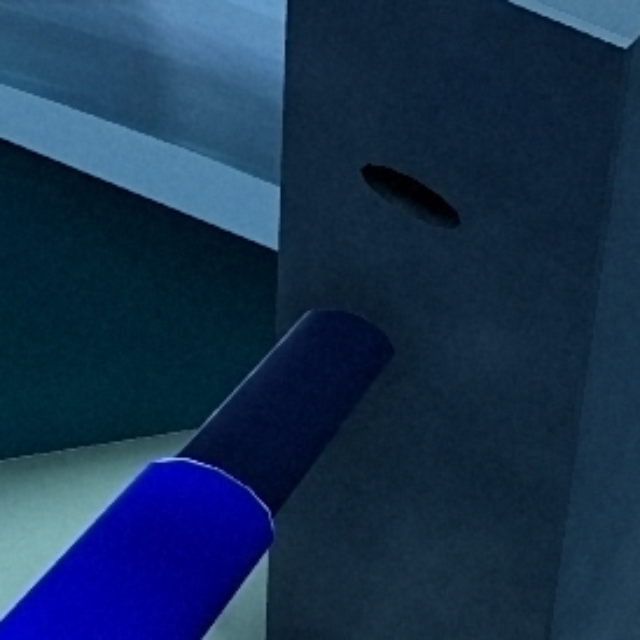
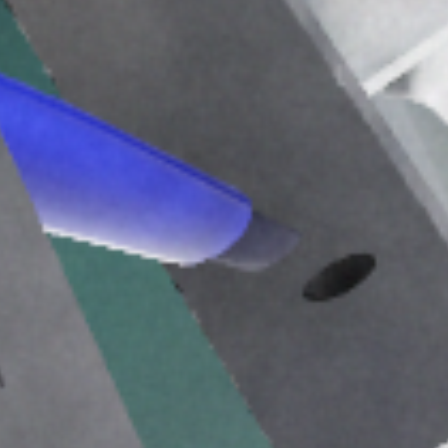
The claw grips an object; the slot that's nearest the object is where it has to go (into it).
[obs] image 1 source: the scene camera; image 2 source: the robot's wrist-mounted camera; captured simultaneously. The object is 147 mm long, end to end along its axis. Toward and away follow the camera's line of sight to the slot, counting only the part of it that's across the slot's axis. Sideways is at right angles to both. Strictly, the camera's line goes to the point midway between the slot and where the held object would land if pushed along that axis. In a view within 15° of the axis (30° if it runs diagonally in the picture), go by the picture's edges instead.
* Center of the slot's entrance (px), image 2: (339, 277)
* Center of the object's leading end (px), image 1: (364, 317)
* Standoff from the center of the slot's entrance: 10.2 mm
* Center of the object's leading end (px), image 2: (278, 253)
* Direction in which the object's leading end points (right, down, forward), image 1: [0.33, -0.46, 0.83]
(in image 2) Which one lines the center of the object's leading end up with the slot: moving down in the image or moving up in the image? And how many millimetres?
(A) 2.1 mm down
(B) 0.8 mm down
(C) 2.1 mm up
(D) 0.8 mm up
B
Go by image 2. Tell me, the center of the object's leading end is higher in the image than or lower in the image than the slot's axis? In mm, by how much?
0.8 mm higher
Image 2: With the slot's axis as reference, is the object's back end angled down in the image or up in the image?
Down
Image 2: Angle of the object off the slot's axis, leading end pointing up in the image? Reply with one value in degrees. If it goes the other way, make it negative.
5
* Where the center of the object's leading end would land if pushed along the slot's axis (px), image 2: (306, 273)
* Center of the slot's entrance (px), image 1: (410, 196)
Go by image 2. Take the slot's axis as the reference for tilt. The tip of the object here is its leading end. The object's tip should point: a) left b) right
a
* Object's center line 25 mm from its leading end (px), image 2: (190, 220)
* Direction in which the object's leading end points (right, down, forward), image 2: [0.39, 0.13, 0.91]
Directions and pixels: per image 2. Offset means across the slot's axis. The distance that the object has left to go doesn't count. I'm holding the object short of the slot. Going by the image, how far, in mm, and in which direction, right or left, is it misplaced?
3.6 mm, left
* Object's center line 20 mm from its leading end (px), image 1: (214, 497)
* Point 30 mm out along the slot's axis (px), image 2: (252, 213)
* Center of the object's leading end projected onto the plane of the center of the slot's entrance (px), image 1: (440, 235)
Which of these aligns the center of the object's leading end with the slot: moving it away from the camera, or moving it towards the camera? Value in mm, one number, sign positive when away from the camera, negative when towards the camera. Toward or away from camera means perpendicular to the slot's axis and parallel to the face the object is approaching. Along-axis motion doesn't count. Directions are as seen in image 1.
-1.0
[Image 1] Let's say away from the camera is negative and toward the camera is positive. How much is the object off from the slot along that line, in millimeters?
-1.0 mm
